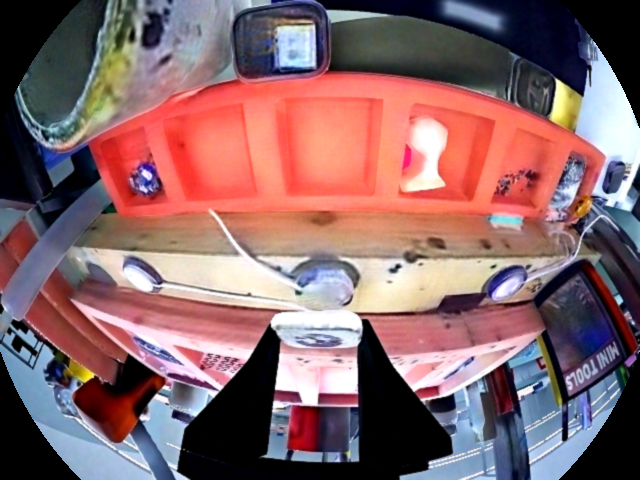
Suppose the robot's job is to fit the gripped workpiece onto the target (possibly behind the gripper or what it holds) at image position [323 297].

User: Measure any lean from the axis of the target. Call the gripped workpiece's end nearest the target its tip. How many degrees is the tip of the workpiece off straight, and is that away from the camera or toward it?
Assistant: 8°, toward the camera
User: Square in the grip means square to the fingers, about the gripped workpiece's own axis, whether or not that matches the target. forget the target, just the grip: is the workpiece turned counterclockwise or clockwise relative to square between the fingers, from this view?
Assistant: counterclockwise
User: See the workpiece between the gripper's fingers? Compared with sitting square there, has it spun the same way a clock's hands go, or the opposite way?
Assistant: It has spun the opposite way to a clock's hands, by 14°.
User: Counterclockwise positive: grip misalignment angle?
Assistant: +14°
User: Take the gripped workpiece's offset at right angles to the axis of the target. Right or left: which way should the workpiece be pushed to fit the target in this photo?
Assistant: It should be pushed to the right.
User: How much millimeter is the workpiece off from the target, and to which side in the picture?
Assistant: 1.7 mm to the left
